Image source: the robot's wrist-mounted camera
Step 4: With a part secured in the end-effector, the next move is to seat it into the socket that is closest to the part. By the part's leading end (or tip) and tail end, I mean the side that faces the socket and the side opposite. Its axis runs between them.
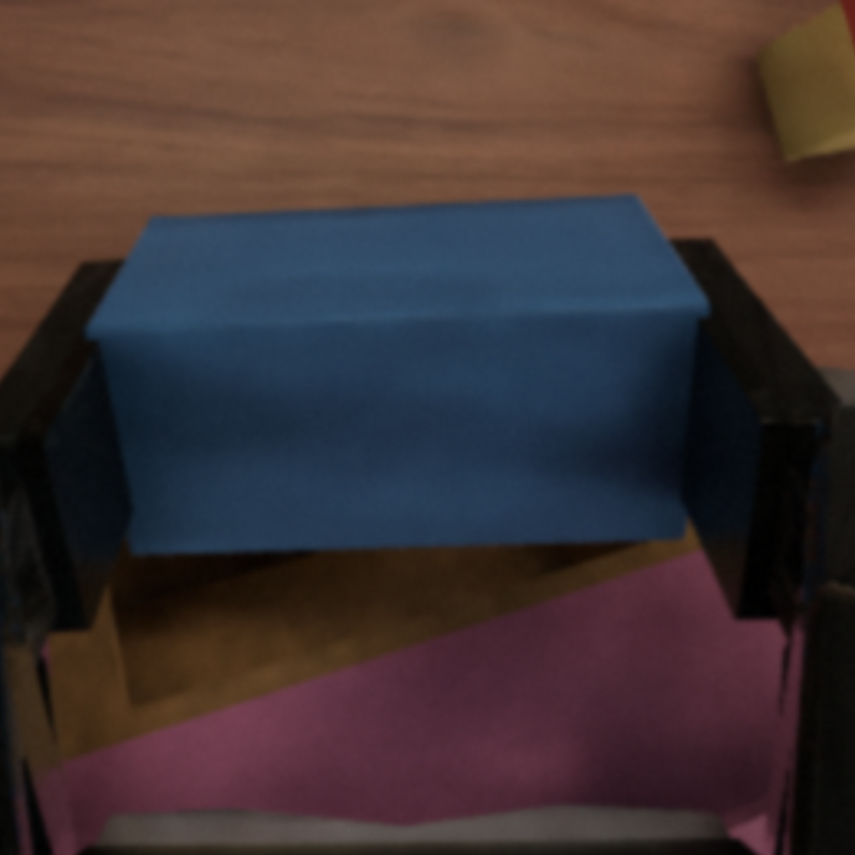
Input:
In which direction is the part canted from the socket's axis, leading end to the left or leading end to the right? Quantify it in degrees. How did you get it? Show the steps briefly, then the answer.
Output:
Leading end at x=401, y=467
20 mm back along its center line: x=394, y=321
If it were straight, that would be at x=396, y=321
The difference has a component of 1.5 px to the left
At about 8.96 px/mm, that's 1.5 / 8.96 = 0.2 mm
Its tail end leans asin(0.2 / 20) = 1° that way, so its leading end points to the right
Answer: right, 1°
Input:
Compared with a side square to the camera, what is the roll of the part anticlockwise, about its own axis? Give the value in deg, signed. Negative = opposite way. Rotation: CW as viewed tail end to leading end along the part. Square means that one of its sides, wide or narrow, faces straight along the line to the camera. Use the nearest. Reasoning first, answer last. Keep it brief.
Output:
Across its leading end, its midline runs from x=157, y=475 to x=653, y=459
Square to the camera, that would run from x=156, y=477 to x=652, y=457
So it's rolled about 1° clockwise
Answer: -1
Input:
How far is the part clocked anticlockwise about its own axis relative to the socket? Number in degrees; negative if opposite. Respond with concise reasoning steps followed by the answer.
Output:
Across its leading end, its midline runs from x=157, y=475 to x=653, y=459
Matched to the socket, that would run from x=154, y=537 to x=614, y=407
So it's rolled about 22° clockwise
Answer: -22
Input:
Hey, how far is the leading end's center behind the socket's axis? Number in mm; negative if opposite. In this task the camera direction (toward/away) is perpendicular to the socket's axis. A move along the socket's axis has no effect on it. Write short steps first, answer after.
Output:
Leading end at x=401, y=467, socket at x=361, y=526
Gap along the axis ≈ 10.6 mm
Pushed straight in, it lands at x=404, y=537
Its miss has a component of 12.2 px toward the viewer
Scale that way ≈ 5.37 px/mm
Offset = 12.2 / 5.37 = 2.3 mm
Answer: -2.3
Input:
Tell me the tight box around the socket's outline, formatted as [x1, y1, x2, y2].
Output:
[91, 402, 654, 711]
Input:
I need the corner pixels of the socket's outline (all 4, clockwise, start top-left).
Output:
x=91, y=514, x=520, y=402, x=654, y=539, x=126, y=711
